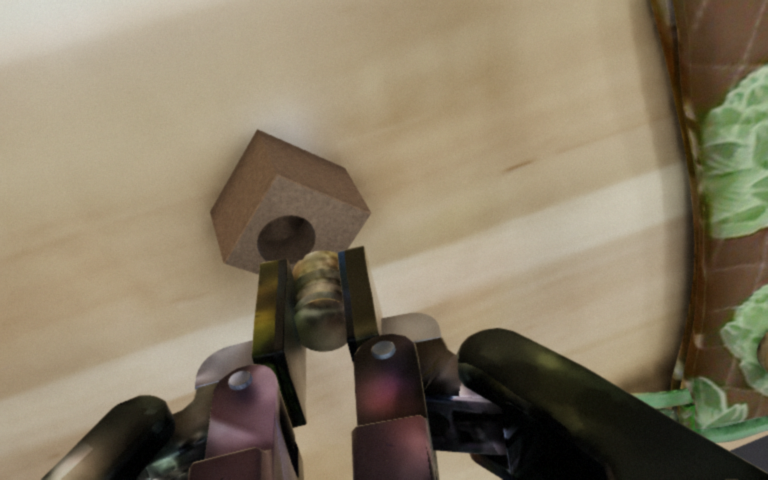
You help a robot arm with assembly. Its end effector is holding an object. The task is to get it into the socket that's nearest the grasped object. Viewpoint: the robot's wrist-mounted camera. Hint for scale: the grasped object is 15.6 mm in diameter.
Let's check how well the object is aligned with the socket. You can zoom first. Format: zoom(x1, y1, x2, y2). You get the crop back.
zoom(150, 80, 390, 320)
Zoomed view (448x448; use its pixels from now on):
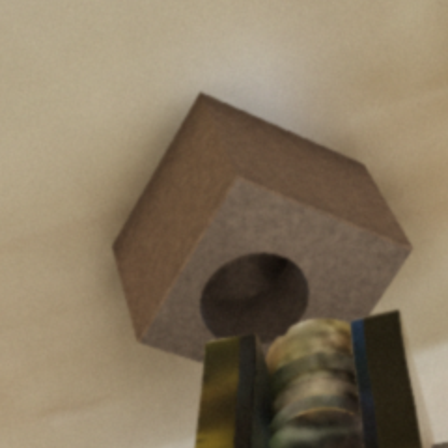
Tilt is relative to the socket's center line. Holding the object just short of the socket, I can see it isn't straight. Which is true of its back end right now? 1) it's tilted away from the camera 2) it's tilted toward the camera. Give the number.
2
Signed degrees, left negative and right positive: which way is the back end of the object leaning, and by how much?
-10.9°
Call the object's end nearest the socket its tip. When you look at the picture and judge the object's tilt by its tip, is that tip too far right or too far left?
The tip is too far right.
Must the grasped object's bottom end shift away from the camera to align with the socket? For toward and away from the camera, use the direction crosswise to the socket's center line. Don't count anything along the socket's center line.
yes
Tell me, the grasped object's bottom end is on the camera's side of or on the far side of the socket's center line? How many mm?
camera's side, 6.5 mm
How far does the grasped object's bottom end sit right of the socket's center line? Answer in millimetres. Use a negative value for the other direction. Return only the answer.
5.3
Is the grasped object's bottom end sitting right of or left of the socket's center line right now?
right
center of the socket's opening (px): (255, 300)
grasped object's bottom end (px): (322, 363)
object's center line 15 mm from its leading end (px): (325, 427)
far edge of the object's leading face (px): (339, 409)
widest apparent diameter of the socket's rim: 111 px
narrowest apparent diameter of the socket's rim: 90 px
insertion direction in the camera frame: [-0.31, -0.54, 0.78]
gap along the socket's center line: 28.5 mm
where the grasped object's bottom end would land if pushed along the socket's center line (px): (274, 254)
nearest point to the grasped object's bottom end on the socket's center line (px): (299, 413)
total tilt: 13.5°
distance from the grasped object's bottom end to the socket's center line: 8.4 mm
